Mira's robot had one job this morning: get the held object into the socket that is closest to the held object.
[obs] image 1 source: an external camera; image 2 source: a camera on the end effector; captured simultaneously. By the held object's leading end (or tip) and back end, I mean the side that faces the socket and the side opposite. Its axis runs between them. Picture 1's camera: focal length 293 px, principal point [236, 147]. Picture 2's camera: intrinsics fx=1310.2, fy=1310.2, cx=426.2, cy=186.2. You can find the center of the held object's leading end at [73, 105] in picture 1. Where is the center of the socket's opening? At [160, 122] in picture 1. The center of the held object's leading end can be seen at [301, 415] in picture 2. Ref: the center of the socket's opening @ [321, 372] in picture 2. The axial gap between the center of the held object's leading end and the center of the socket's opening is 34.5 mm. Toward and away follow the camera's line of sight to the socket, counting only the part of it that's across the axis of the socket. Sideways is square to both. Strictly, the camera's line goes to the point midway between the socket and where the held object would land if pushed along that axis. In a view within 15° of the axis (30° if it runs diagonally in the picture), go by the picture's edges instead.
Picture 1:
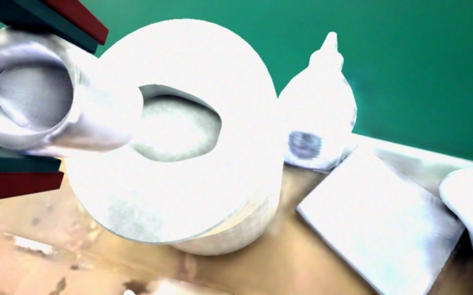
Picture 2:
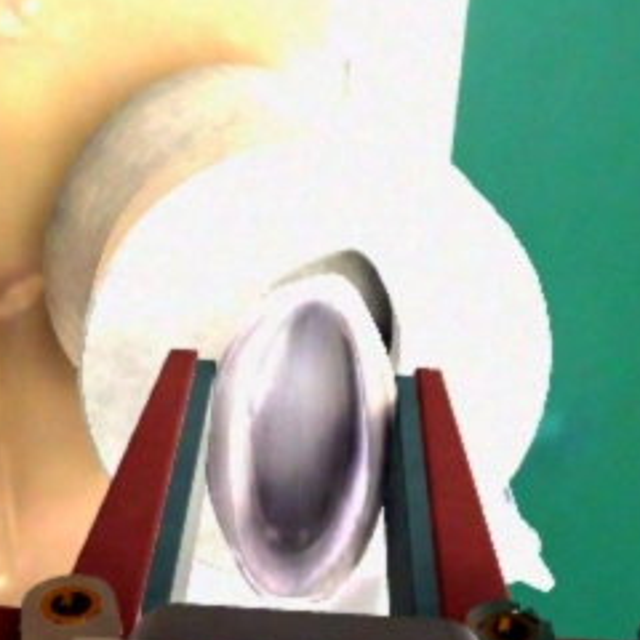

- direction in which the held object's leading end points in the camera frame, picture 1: [0.37, 0.14, 0.92]
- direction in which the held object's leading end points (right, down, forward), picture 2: [-0.08, -0.11, 0.99]
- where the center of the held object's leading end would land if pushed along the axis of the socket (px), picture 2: [287, 343]
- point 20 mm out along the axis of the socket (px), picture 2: [332, 414]
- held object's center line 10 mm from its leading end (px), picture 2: [301, 434]
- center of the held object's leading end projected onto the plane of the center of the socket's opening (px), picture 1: [142, 136]
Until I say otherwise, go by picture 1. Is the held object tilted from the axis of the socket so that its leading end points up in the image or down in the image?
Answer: up
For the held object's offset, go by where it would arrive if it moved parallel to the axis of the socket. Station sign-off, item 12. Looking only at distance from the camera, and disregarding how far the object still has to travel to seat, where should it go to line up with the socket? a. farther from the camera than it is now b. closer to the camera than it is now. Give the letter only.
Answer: b
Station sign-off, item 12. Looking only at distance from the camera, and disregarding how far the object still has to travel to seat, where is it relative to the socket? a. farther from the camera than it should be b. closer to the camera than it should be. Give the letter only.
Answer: a
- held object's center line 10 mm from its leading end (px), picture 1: [36, 94]
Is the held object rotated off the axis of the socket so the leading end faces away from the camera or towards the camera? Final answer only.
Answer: towards
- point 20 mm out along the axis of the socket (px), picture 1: [130, 104]
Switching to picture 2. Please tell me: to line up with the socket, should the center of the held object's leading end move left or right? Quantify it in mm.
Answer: 5.1 mm right
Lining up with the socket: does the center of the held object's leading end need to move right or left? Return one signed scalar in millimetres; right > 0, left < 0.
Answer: 5.1
